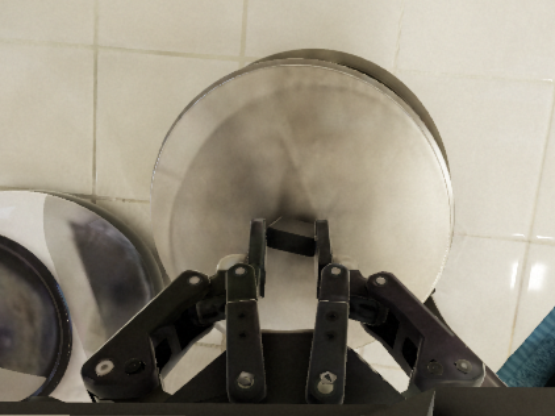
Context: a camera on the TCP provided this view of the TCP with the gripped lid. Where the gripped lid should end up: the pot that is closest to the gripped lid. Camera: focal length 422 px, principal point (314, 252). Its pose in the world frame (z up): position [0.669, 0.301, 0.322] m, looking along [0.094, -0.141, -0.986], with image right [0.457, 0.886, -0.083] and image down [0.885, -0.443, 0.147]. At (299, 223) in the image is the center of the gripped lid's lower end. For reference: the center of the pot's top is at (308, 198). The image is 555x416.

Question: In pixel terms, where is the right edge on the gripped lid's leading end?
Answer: (454, 224)
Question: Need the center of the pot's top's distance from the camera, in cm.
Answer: 26.2 cm
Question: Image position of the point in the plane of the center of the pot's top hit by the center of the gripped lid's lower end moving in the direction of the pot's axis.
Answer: (302, 221)
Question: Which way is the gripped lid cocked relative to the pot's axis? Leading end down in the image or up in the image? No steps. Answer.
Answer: up
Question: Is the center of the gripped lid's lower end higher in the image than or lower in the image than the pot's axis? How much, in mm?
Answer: 14.5 mm lower
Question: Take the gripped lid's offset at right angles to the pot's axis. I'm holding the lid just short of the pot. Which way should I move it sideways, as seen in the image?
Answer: Right.
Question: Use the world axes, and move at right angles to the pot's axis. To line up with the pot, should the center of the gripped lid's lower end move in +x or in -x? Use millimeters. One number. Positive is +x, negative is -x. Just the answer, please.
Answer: -11.1
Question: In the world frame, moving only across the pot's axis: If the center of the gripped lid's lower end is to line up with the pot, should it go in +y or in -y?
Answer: +y
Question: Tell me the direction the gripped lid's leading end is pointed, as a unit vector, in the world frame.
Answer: [-0.16, 0.07, -0.98]
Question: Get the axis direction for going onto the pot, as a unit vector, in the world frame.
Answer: [0.00, 0.00, -1.00]
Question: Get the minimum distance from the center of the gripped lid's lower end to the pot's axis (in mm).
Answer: 15.0
